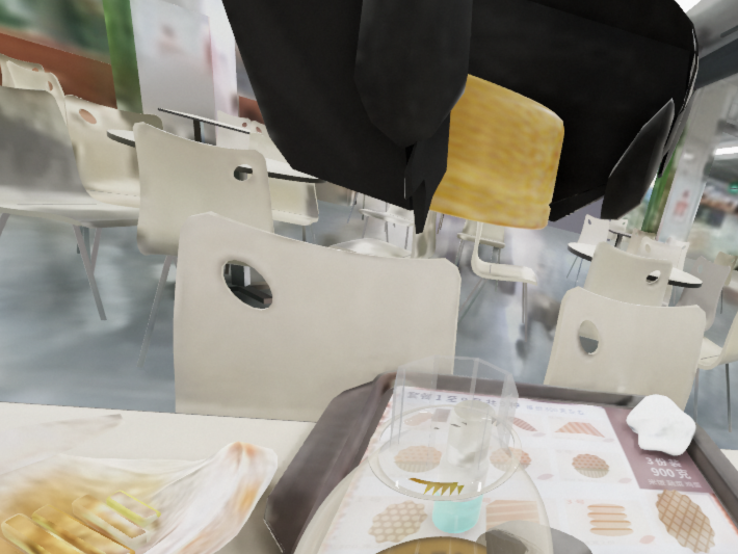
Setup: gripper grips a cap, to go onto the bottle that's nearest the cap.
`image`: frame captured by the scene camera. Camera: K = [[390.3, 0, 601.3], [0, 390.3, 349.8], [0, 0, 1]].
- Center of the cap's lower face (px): [461, 205]
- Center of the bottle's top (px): [459, 380]
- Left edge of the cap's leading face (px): [364, 181]
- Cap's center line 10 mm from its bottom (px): [470, 141]
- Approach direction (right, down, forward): [-0.26, 0.90, 0.35]
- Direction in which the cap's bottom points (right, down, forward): [-0.26, 0.89, 0.37]
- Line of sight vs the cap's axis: 83 deg
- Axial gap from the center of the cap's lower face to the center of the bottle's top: 32.5 mm
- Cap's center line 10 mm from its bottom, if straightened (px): [470, 141]
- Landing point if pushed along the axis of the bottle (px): [440, 373]
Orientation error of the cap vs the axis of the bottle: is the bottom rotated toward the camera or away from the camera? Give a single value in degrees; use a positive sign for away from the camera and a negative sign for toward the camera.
1
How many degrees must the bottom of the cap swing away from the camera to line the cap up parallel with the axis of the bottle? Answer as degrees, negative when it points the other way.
-1
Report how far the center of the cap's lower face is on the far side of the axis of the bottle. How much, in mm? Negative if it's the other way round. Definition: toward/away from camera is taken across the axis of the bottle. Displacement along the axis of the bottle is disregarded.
2.3
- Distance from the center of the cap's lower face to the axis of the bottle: 4.4 mm
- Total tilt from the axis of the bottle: 1 deg
